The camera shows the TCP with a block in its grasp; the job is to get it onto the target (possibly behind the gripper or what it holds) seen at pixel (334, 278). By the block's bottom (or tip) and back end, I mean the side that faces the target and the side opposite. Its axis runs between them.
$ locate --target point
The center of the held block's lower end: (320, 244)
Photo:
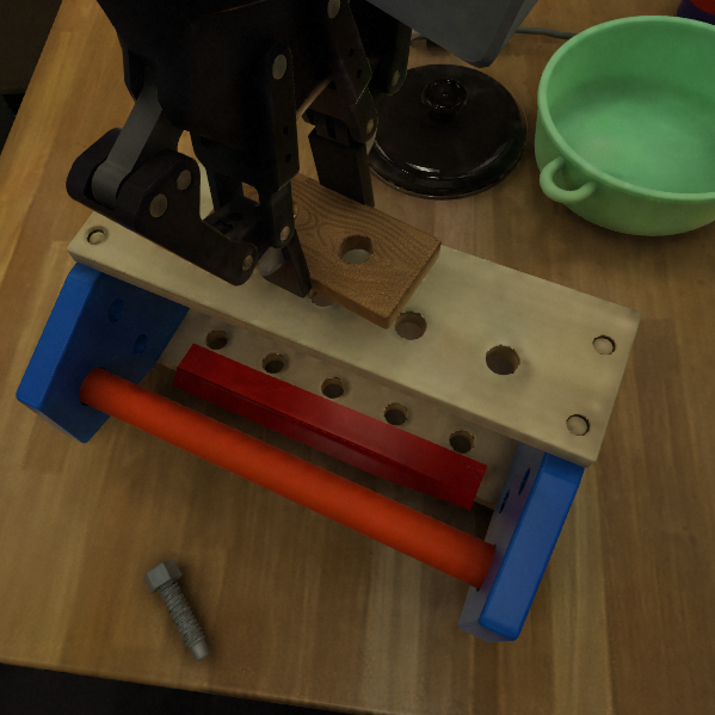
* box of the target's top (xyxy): [63, 142, 644, 463]
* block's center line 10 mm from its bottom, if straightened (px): (319, 229)
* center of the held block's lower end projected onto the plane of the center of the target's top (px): (323, 274)

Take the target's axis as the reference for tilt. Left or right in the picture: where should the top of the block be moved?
Right

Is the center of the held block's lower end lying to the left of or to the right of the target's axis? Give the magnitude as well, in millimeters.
left, 5 mm

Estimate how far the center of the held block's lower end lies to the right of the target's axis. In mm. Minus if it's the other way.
-5

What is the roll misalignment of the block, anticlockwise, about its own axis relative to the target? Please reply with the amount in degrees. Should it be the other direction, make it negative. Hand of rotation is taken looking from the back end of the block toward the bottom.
-9.2

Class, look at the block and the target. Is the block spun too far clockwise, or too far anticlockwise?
clockwise
